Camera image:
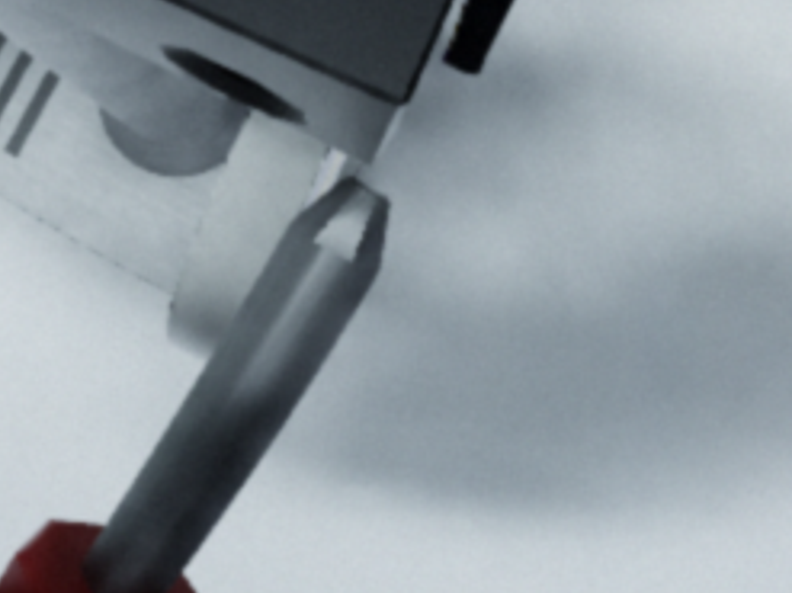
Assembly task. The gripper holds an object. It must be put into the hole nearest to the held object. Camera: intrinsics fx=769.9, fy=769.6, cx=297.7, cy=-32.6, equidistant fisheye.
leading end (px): (369, 186)
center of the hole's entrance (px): (236, 80)
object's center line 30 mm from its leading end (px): (145, 546)
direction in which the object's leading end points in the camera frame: [0.48, -0.87, 0.11]
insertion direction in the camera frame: [0.44, -0.84, 0.32]
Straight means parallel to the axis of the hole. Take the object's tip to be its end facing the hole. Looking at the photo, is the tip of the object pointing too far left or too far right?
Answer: It's pointing too far right.
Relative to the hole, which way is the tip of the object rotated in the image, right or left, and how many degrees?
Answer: Right, 3.1 degrees
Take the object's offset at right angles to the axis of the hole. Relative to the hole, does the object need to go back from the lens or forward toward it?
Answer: Forward toward the lens, 3.7 mm.
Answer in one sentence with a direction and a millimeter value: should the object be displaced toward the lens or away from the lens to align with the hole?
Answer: It should be displaced 3.7 mm toward the lens.
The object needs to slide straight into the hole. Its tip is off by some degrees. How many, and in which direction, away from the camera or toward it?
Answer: 11.7 degrees, toward the camera.
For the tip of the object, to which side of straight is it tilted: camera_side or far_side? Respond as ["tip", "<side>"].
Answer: ["tip", "camera_side"]
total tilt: 12.2°
